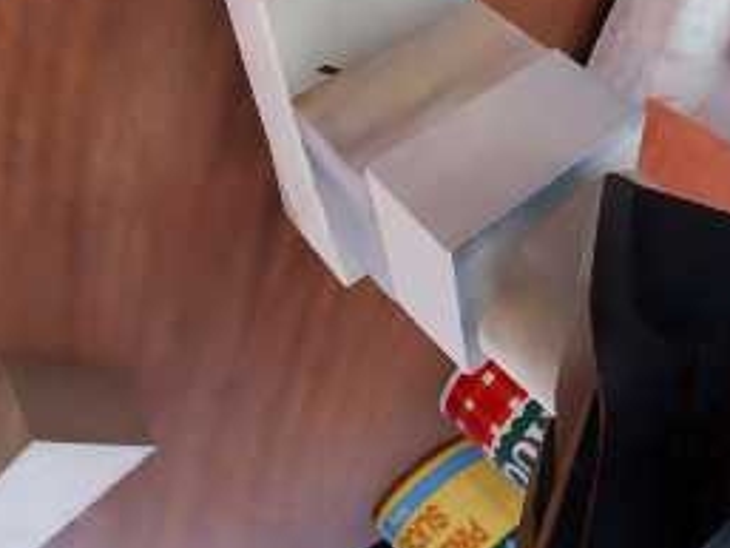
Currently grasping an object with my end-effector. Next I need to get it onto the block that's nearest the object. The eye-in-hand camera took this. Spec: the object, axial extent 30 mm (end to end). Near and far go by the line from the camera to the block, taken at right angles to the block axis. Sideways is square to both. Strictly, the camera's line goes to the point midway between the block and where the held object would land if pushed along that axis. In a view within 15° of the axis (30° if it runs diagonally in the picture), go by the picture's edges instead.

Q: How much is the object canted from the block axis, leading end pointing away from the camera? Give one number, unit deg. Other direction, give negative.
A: -0.6

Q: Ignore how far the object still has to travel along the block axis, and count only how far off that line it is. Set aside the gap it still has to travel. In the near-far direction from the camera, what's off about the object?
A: It's too far from the camera.

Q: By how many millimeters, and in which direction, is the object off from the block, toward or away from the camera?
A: 2.5 mm away from the camera

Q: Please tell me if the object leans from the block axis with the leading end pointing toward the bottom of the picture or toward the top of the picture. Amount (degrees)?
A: Down, 1.0°
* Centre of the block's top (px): (553, 255)
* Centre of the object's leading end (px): (565, 265)
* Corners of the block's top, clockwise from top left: (451, 255), (649, 109), (621, 253), (467, 379)
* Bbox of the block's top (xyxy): [451, 109, 649, 379]
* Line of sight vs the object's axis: 70.5°
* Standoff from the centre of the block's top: 1.1 mm
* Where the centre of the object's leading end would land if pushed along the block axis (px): (558, 259)
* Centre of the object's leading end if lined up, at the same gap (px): (560, 260)
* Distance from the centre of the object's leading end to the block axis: 2.5 mm
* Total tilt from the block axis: 1.1°
